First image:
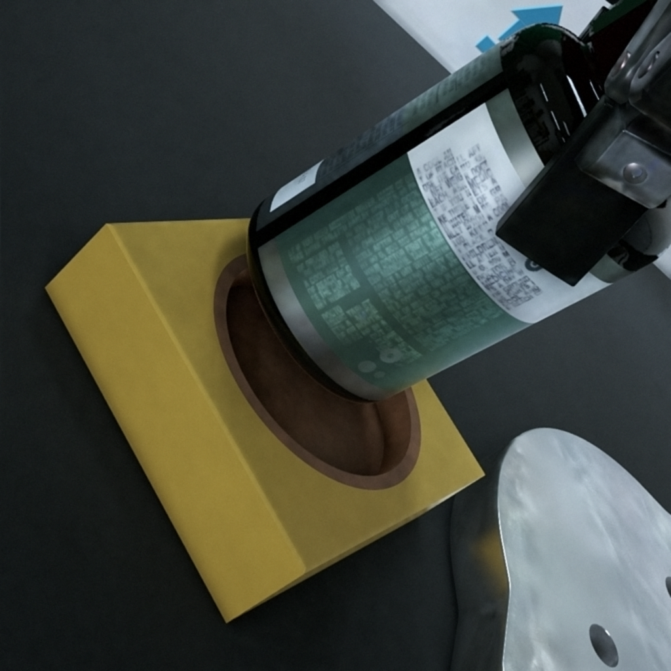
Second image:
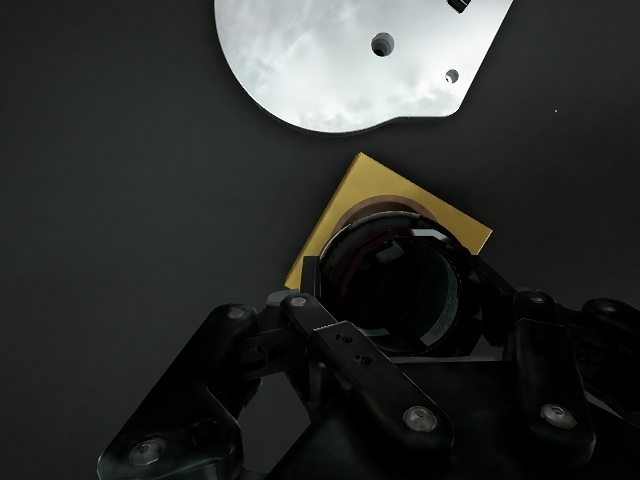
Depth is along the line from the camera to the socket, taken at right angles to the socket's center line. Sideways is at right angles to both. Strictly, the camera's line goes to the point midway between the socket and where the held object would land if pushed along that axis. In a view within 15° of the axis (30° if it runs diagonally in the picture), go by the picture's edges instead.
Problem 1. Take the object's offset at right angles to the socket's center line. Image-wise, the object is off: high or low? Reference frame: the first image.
High
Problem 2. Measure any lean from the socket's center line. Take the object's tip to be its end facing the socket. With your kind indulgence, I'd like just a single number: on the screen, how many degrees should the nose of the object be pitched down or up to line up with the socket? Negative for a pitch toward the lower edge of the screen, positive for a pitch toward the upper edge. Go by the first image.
-8°
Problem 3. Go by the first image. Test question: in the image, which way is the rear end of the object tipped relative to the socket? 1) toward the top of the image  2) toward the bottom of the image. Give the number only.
2
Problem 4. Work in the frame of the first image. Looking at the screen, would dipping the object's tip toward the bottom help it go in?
Yes
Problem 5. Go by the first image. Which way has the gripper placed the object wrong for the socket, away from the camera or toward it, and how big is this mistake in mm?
Away from the camera, 10 mm.
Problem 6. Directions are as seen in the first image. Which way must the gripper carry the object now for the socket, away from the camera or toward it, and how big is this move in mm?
Toward the camera, 10 mm.
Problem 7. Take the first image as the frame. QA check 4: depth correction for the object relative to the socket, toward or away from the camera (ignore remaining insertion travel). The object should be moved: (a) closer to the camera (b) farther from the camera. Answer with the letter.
a
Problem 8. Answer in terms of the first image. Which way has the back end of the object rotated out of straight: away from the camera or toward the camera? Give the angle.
Away from the camera, 2°
